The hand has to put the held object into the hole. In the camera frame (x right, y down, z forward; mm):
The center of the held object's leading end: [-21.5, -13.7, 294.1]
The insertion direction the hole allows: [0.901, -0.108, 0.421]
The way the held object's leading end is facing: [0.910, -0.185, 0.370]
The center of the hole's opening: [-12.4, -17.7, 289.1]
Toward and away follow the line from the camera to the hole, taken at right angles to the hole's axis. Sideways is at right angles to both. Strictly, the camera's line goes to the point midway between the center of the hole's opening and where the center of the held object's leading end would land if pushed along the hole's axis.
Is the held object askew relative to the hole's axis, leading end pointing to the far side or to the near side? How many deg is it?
2.8° to the near side
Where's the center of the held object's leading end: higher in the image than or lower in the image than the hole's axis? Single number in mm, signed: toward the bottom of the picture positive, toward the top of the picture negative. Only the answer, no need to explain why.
3.5
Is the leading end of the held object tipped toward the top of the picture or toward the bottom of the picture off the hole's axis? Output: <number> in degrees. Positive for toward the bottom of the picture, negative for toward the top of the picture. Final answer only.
-4.5
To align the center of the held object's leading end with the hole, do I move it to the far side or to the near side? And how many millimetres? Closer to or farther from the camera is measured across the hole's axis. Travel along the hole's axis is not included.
8.4 mm to the near side
